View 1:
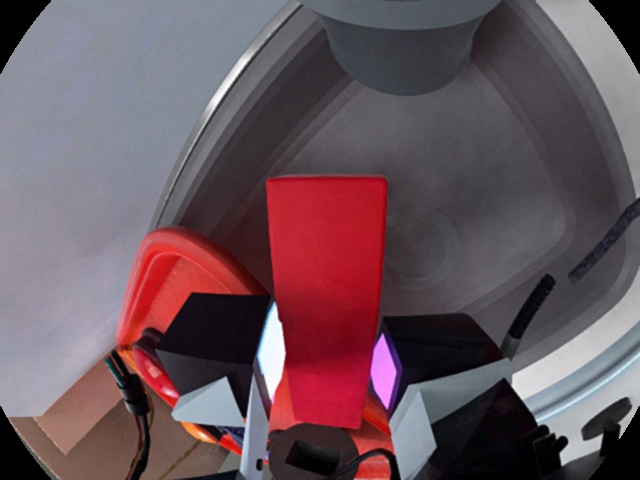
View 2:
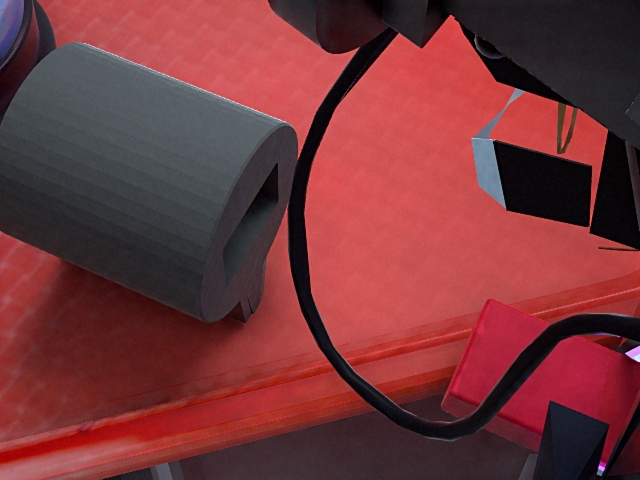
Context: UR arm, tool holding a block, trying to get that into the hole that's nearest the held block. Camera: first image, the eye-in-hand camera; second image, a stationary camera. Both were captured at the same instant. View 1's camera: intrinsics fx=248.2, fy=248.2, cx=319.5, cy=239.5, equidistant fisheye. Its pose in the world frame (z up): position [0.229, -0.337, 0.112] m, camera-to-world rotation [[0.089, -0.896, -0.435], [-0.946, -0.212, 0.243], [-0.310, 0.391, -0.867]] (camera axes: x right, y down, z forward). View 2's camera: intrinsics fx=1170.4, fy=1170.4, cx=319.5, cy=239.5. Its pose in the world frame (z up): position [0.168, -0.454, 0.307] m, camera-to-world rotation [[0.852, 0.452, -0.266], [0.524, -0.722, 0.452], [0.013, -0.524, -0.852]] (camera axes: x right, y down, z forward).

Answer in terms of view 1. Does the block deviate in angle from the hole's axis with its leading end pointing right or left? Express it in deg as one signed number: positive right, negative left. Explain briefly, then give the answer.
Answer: Leading end at (329, 411)
50 mm back along its center line: (330, 306)
If it were straight, that would be at (332, 320)
The difference has a component of 0.6 px left
At about 3.92 px/mm, that's 0.6 / 3.92 = 0.2 mm
Its tail end leans asin(0.2 / 50) = 0° that way
Answer: 0

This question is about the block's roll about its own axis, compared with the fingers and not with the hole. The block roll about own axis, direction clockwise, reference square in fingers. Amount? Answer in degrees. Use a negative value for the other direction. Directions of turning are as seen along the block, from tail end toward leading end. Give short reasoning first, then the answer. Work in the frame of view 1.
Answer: Across its leading end, its midline runs from (297, 406) to (361, 414)
Square in the fingers, that would run from (296, 411) to (361, 409)
So it's rolled about 11° clockwise
Answer: 11

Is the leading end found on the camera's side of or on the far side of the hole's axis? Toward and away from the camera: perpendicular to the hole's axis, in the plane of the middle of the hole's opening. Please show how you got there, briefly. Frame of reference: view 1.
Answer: View 1: leading end at (329, 411), hole at (313, 458)
View 2: leading end at (463, 353), hole at (251, 224)
Let g be the gap along the axis, d the offset away from view 1's camera, and s the offset to the right in view 1
s ≈ 7.9 mm
In view 1 it looks 18.4 mm out along the axis: 0.27 g + 0.96 d - 0.09 s = 18.4
In view 2 it looks 55.4 mm out along the axis: 0.96 g + 0.27 d - 0.04 s = 55.4
Solving: g = 56.9 mm, d = 3.9 mm
Answer: far side

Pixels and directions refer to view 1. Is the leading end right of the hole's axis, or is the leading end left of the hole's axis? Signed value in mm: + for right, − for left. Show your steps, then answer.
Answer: Leading end at (329, 411), hole at (313, 458)
Gap along the axis ≈ 56.8 mm
Pushed straight in, it lands at (327, 451)
Its miss has a component of 14.4 px right
Scale that way ≈ 1.82 px/mm
Offset = 14.4 / 1.82 = 7.9 mm
Answer: 7.9

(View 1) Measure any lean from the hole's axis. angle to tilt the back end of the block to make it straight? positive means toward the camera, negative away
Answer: +6°

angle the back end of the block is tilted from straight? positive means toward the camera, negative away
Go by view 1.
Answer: -6°

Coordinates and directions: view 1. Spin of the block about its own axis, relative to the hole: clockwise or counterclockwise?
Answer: counterclockwise

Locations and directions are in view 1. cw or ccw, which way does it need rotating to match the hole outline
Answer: cw
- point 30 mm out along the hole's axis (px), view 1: (311, 442)
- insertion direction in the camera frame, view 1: [0.01, 0.91, 0.41]
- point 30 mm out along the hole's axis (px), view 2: (368, 273)
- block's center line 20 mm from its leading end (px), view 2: (545, 389)
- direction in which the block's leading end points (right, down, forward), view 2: [-0.91, -0.39, 0.11]
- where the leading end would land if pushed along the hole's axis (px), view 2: (241, 258)
